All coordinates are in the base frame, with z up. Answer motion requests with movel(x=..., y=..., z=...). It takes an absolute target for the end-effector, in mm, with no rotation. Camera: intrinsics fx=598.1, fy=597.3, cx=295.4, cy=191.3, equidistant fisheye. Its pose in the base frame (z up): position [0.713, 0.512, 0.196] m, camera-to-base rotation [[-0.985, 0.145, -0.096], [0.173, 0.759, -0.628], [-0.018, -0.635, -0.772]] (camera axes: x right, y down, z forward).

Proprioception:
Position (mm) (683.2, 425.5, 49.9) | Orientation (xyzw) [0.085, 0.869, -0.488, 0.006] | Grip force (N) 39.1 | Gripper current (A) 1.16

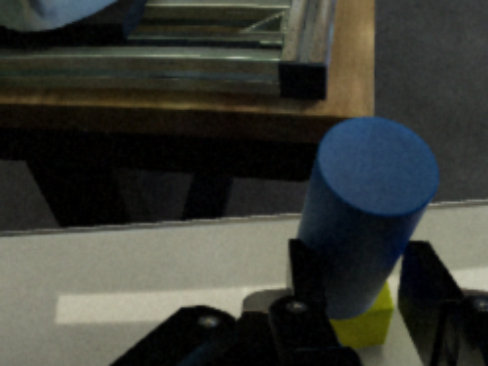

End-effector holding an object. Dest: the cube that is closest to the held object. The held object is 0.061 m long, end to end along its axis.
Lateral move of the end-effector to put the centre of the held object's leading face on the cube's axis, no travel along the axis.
movel(x=679.4, y=423.7, z=49.9)
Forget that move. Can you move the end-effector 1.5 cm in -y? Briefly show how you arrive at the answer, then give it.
Now at (683.2, 425.5, 49.9)
Move by (0.0, -15.0, 0.0)
x: 683.2 + 0.0 = 683.2
y: 425.5 - 15.0 = 410.5
z: 49.9 + 0.0 = 49.9
Answer: movel(x=683.2, y=410.5, z=49.9)
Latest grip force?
39.1 N
